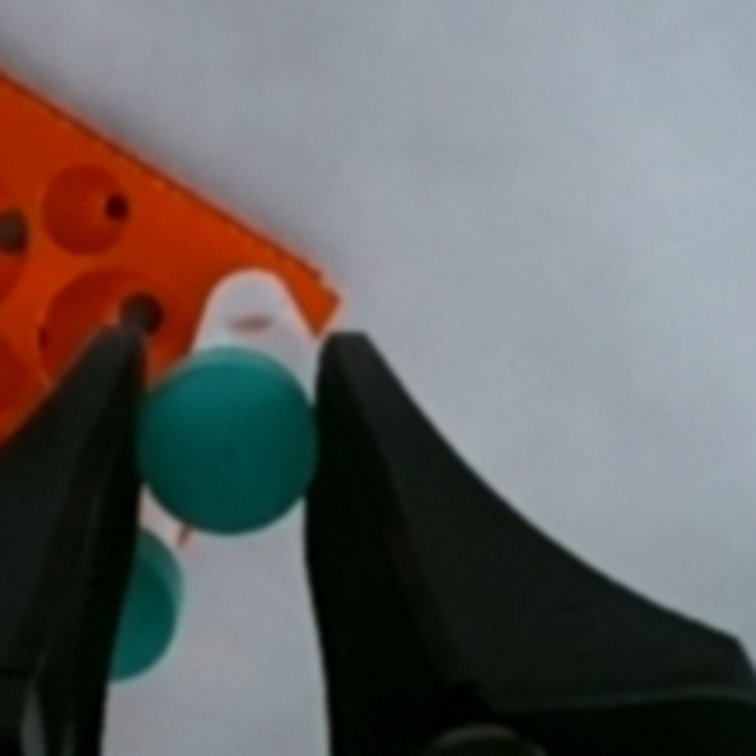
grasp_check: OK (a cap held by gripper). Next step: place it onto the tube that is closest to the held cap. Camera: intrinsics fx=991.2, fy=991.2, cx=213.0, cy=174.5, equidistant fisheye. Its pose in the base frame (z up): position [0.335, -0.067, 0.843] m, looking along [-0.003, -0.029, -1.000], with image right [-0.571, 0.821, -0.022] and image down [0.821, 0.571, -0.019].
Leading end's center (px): (227, 431)
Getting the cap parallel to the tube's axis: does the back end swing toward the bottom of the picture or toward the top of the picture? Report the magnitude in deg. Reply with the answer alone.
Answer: 1.3° down
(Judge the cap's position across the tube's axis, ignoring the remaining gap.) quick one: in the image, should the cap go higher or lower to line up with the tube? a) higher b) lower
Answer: a
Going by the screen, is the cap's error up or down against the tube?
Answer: The error is down on the screen.
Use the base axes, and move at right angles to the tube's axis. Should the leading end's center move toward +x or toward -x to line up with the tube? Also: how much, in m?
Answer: 0.007 m -x
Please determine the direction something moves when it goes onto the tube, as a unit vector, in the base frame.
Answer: [0.00, 0.00, -1.00]
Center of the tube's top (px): (256, 380)
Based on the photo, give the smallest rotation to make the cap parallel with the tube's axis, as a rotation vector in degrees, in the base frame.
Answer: [0, 1, 0]
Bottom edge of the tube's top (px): (255, 448)
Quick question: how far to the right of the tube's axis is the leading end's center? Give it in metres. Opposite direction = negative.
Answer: -0.003
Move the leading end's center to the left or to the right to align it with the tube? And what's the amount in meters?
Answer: 0.003 m right
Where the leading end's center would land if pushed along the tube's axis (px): (227, 431)
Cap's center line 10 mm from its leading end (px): (227, 451)
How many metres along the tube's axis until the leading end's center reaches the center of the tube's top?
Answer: Unclear from nearly end-on: roughly 0.000 to 0.007 m. A side view would settle it.
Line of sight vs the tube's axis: 10.8°
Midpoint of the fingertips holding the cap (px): (228, 386)
